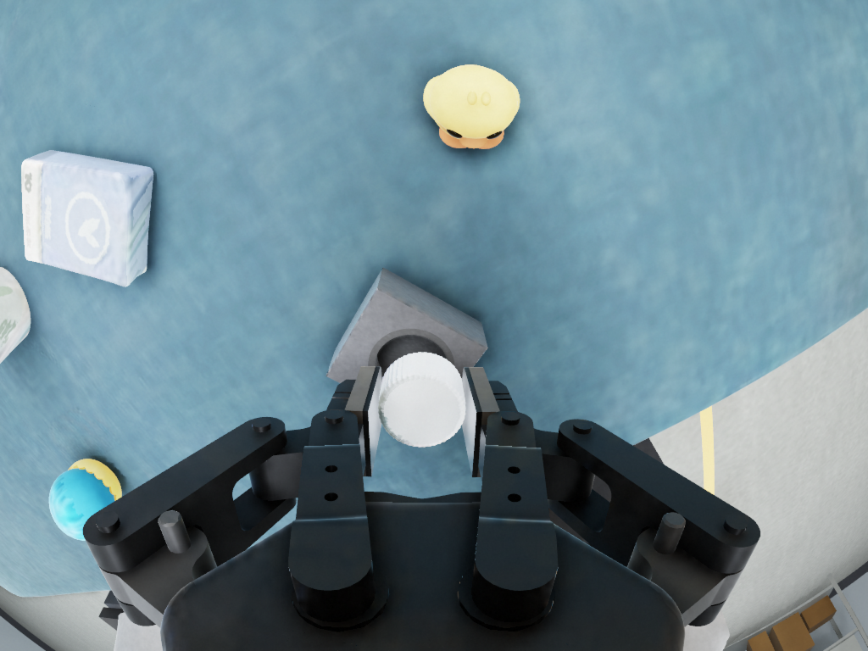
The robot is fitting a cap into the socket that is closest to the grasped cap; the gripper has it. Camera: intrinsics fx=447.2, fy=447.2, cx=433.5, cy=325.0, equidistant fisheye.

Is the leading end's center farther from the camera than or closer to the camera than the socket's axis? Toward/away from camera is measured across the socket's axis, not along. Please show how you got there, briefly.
Leading end at [421, 389], socket at [411, 367]
Gap along the axis ≈ 25.5 mm
Pushed straight in, it lands at [422, 354]
Its miss has a component of 13.5 px closer to the camera
Scale that way ≈ 2.07 px/mm
Offset = 13.5 / 2.07 = 6.5 mm
=> closer
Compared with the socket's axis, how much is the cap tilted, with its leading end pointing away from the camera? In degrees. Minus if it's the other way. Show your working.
Leading end at [421, 389]
10 mm back along its center line: [421, 402]
If it were straight, that would be at [421, 405]
The difference has a component of 2.8 px closer to the camera
At about 2.34 px/mm, that's 2.8 / 2.34 = 1.2 mm
Its tail end leans asin(1.2 / 10) = 7° that way, so its leading end points farther from the camera
=> 7
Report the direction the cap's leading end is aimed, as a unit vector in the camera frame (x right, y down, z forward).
[-0.02, -0.33, 0.94]
